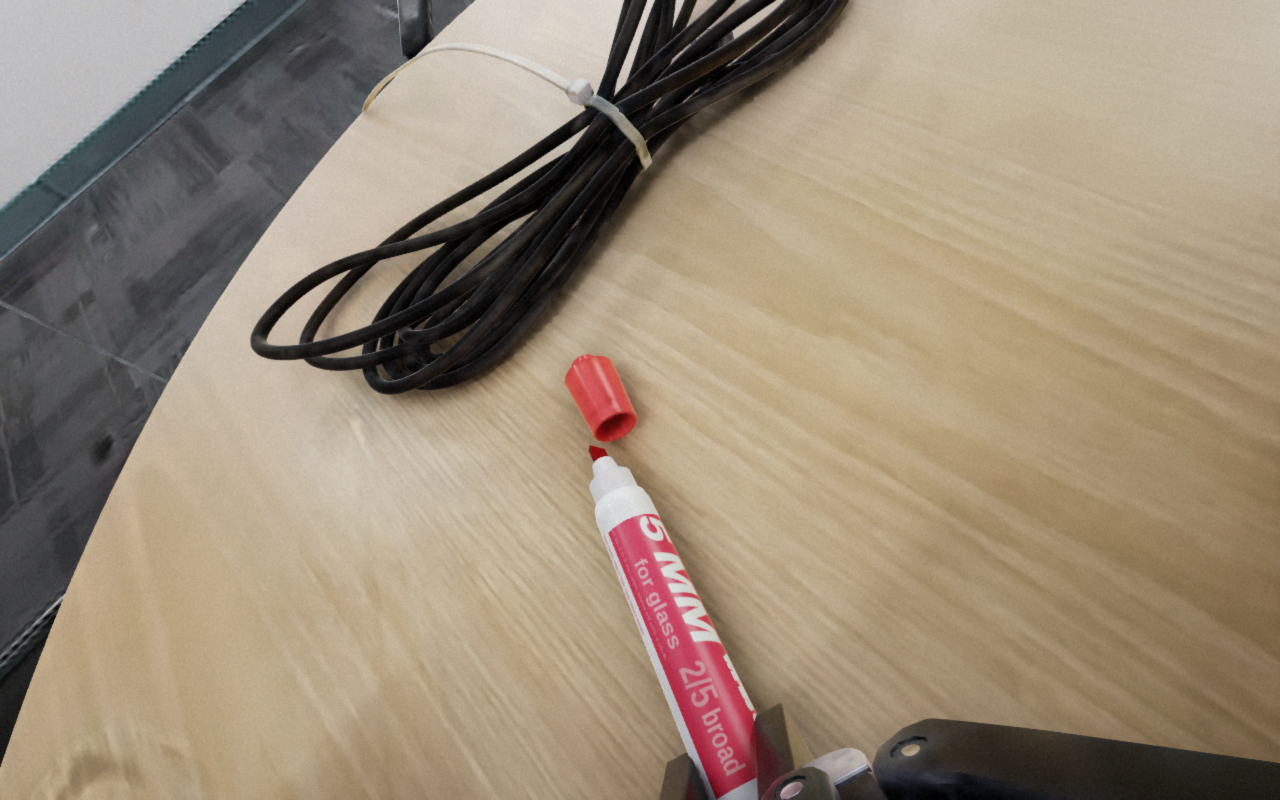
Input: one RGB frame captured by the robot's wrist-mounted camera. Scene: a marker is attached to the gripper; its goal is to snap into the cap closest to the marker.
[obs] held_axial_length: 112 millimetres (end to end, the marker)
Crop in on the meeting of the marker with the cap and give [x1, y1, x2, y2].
[470, 360, 660, 550]
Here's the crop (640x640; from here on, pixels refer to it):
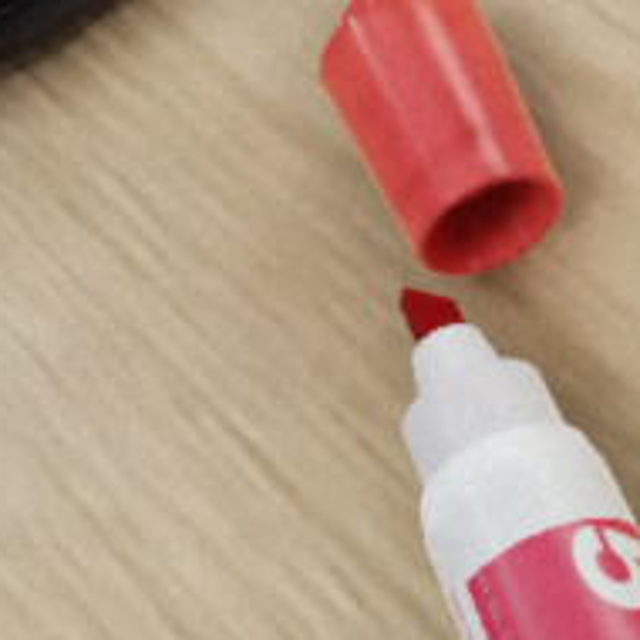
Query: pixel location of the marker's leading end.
(413, 293)
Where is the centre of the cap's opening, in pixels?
(490, 226)
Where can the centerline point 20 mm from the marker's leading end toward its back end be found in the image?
(493, 473)
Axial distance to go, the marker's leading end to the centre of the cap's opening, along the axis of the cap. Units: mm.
6.4 mm
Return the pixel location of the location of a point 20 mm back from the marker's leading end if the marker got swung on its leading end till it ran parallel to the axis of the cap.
(498, 478)
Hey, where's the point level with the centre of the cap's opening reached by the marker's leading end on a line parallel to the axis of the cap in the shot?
(388, 238)
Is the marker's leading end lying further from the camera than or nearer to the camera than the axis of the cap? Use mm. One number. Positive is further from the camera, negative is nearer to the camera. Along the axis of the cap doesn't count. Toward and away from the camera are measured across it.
-5.8
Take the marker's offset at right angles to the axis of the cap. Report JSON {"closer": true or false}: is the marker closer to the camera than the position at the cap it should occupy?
{"closer": true}
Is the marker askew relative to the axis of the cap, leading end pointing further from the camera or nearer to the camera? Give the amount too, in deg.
3 degrees further
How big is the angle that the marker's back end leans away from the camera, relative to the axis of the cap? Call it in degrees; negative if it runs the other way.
-3
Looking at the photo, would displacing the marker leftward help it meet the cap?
No
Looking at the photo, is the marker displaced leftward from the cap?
Yes
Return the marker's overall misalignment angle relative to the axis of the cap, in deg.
3
